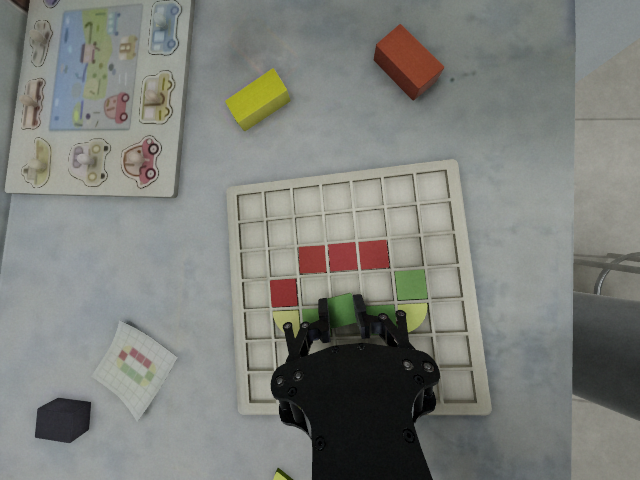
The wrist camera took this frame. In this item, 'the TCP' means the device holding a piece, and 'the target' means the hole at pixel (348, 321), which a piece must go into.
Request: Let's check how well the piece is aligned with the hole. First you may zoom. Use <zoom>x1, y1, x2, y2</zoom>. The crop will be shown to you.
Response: <zoom>290, 260, 390, 360</zoom>
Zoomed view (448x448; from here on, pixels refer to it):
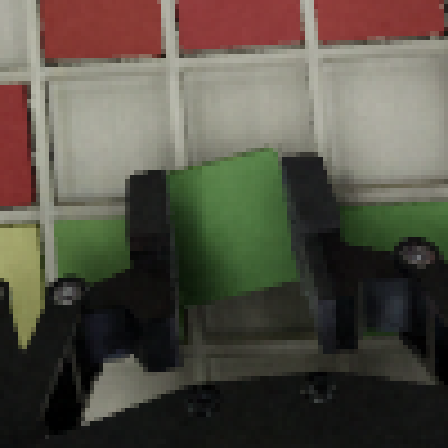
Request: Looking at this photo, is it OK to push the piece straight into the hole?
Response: Not yet. Swing the piece's rear end 3.6° left and 2.6° to the far side, pivoting on its leading end. Twist it 9.8° clockwise, as seen from its rear end. Shift the piece 6.2 mm right and 11.8 mm to the far side. Then push it straight in.
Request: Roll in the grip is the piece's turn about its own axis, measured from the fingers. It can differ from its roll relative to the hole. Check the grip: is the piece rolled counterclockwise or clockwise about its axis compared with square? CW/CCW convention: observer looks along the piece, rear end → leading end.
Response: Counterclockwise
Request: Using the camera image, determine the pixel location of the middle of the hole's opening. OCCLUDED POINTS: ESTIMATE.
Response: x=262, y=275
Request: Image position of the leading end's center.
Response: x=228, y=223
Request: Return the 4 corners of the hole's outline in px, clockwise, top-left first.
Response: x=191, y=213, x=322, y=206, x=334, y=339, x=203, y=344
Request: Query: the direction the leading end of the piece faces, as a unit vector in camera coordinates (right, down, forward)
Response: [0.05, 0.10, 0.99]
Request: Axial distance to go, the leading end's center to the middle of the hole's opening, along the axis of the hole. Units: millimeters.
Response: 3.2 mm
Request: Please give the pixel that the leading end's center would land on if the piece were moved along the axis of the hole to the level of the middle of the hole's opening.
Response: x=228, y=218
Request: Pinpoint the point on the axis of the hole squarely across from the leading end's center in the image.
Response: x=263, y=281
